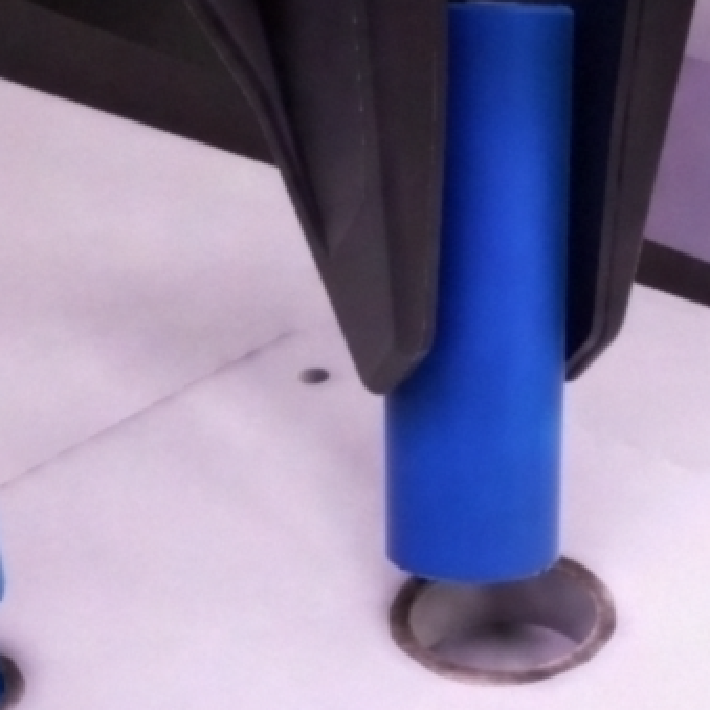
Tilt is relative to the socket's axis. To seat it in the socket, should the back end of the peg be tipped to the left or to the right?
left
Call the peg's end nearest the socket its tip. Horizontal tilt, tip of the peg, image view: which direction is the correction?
Right
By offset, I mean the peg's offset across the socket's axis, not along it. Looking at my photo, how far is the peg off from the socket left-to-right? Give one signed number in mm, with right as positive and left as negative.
-3 mm
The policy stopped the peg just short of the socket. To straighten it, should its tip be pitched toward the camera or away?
Its tip should be pitched away from the camera.
